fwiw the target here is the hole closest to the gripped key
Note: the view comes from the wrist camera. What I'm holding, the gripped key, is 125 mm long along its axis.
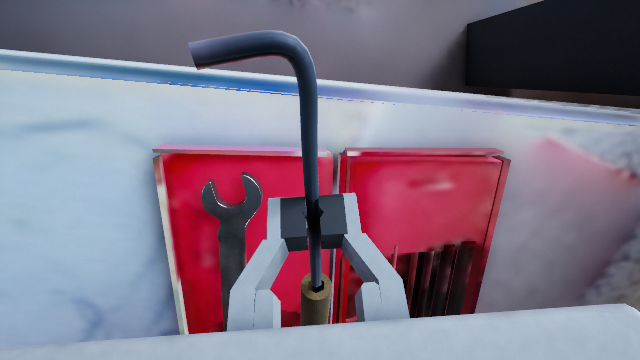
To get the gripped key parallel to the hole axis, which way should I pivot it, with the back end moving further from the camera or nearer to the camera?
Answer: further
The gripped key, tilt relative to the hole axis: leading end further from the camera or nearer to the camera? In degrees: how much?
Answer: further, 1.9 degrees
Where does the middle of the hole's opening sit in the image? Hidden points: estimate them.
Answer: (316, 285)
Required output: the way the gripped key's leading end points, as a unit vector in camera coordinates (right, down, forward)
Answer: [0.02, 0.75, 0.66]
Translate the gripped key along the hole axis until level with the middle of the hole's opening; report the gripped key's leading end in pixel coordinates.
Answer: (315, 288)
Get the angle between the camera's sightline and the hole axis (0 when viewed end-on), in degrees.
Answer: 31.0 degrees
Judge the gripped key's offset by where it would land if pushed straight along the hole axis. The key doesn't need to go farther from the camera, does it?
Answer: Yes, it does.
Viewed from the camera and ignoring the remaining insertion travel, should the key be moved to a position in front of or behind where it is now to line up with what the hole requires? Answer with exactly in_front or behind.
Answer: behind
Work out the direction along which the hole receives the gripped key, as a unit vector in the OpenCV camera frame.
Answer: [-0.04, 0.77, 0.64]
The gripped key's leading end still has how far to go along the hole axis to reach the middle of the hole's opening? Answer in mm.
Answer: 6 mm
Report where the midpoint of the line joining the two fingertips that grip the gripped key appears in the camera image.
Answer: (312, 198)
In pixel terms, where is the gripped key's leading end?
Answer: (316, 282)
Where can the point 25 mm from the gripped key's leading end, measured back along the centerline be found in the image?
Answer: (314, 254)
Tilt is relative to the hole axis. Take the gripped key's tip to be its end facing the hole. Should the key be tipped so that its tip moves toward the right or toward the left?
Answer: Its tip should move toward the left.
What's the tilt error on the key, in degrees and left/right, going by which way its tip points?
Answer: 3.5° right
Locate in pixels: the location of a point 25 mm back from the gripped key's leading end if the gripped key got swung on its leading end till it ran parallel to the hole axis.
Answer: (318, 253)
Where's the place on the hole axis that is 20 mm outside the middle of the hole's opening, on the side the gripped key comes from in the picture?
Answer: (317, 263)
